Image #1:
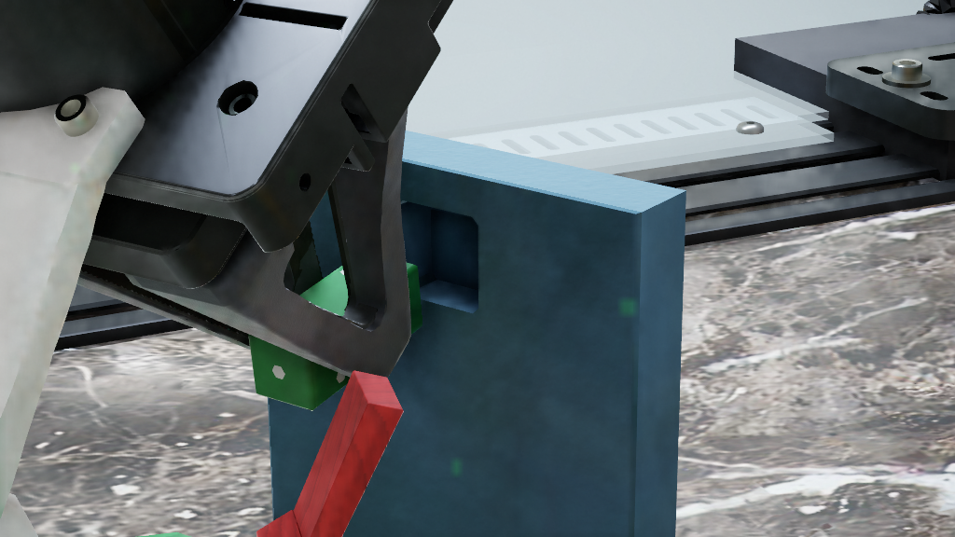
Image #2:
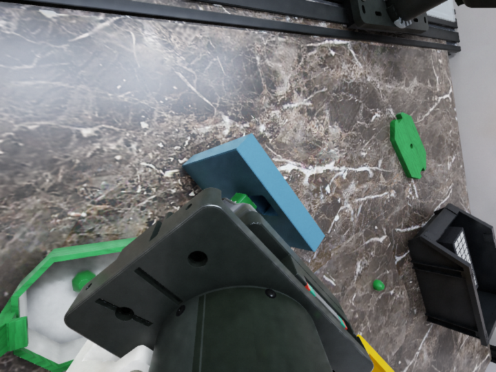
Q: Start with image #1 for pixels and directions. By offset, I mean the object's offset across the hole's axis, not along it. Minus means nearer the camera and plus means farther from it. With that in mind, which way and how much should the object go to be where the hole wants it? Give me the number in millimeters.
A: -11.4 mm
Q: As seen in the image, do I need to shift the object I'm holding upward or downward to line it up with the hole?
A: upward
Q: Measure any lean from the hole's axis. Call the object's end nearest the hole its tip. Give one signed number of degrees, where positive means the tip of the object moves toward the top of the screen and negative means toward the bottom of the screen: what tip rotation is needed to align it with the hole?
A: -8
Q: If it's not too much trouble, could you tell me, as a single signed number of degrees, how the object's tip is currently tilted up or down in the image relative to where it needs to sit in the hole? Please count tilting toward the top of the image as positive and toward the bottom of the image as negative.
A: +8°
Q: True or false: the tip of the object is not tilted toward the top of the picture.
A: False
